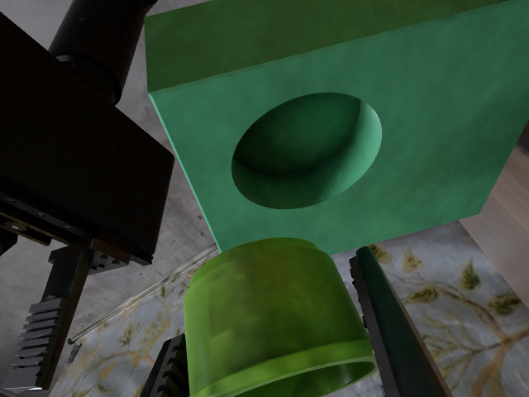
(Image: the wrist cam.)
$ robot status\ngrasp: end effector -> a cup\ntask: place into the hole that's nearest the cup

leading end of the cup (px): (257, 273)
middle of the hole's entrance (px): (307, 159)
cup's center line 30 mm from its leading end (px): (288, 388)
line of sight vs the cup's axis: 65.5°
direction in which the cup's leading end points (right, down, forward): [-0.25, -0.78, 0.57]
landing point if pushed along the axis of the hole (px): (239, 201)
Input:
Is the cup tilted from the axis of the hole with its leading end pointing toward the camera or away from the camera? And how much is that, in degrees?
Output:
toward, 4.0°
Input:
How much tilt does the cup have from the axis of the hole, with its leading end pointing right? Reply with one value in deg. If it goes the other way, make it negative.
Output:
-0.8
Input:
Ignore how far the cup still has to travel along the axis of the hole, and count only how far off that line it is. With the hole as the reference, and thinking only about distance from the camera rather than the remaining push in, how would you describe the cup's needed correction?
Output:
Closer to the camera
